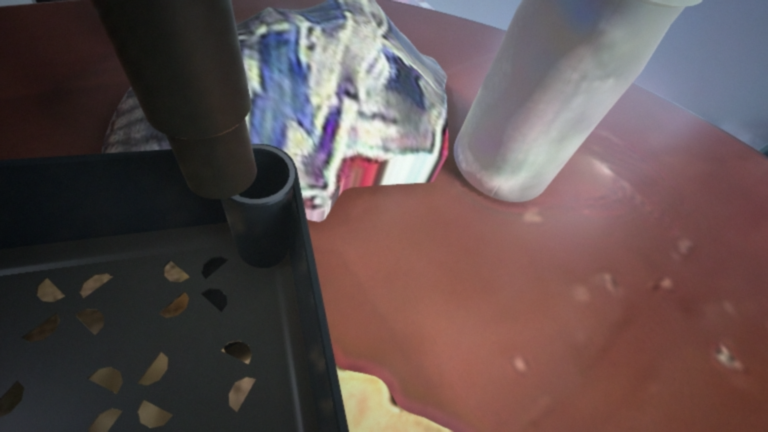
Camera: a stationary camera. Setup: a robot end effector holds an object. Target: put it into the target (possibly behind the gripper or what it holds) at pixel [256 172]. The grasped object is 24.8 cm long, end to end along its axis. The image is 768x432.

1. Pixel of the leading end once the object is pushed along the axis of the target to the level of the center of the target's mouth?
[226, 191]

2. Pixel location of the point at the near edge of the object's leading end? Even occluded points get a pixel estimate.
[226, 200]

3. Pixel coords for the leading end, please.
[222, 175]

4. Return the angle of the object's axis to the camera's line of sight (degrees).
45 degrees

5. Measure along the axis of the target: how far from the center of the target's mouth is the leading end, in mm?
5.7 mm

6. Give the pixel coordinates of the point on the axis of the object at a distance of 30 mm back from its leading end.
[176, 33]

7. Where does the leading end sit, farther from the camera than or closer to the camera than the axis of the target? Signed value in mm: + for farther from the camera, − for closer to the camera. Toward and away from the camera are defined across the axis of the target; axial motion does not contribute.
-4.3

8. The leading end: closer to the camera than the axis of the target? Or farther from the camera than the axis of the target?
closer

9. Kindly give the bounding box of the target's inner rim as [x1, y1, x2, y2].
[223, 149, 287, 197]

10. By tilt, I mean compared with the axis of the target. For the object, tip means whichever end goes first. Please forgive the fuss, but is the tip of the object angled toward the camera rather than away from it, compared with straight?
Yes

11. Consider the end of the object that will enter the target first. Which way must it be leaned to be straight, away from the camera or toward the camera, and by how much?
Away from the camera, 5°

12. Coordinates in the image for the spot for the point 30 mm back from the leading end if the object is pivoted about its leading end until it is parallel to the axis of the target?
[191, 43]

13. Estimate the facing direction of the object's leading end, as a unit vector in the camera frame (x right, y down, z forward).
[-0.10, 0.60, 0.79]

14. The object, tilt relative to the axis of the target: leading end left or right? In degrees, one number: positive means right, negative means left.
4

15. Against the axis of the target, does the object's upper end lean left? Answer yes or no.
yes
